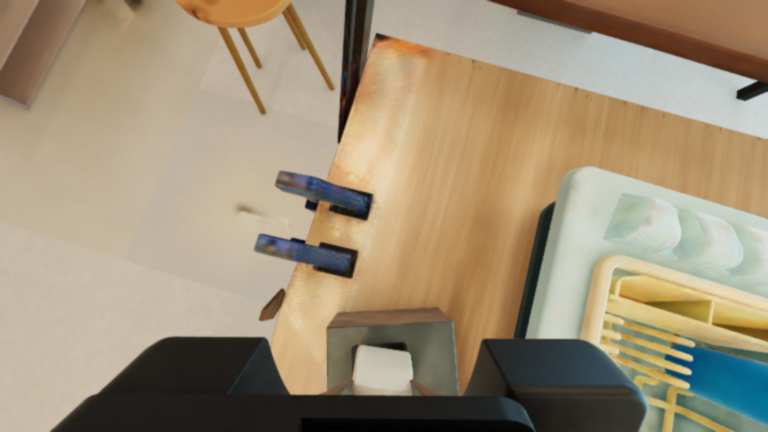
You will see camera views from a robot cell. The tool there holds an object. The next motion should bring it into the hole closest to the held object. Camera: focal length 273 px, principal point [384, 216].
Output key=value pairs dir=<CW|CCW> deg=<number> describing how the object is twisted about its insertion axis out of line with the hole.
dir=CW deg=11
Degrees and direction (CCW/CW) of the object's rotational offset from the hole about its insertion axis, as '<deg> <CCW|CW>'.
11 CW
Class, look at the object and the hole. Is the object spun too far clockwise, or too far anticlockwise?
clockwise
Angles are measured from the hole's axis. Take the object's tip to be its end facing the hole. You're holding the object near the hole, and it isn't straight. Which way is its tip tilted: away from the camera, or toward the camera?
away
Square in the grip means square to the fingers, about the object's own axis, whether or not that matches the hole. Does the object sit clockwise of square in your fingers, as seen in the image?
Yes
